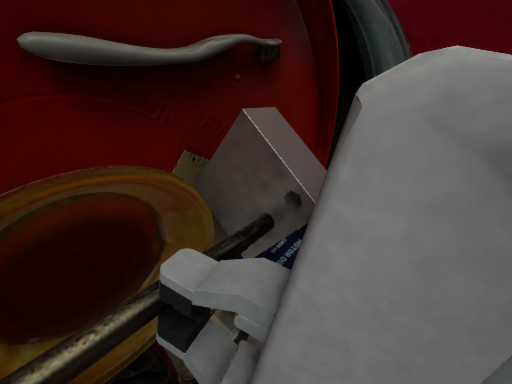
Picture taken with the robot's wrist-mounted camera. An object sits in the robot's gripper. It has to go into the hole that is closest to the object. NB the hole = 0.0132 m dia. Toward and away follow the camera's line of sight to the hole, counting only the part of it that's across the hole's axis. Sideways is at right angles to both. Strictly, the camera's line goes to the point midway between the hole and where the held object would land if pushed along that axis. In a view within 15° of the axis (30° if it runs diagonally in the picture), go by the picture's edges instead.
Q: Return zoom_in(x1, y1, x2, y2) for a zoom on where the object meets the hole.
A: zoom_in(200, 170, 300, 270)
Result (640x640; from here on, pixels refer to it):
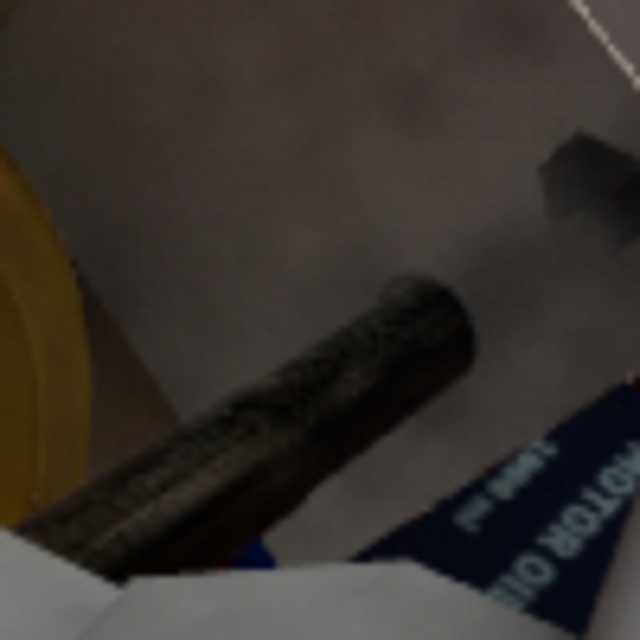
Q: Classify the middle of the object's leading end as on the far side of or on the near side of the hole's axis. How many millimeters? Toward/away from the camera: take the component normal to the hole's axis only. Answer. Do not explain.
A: near side, 3.9 mm
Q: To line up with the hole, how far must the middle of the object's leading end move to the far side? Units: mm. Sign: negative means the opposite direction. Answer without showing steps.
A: 3.9
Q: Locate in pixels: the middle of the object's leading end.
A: (436, 330)
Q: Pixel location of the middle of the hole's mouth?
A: (425, 328)
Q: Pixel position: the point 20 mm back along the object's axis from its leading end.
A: (313, 414)
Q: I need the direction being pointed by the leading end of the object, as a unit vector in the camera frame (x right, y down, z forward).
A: [0.63, -0.32, 0.71]
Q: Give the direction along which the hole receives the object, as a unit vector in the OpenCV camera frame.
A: [0.62, -0.30, 0.72]
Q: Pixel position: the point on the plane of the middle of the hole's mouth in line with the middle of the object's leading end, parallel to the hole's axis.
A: (450, 320)
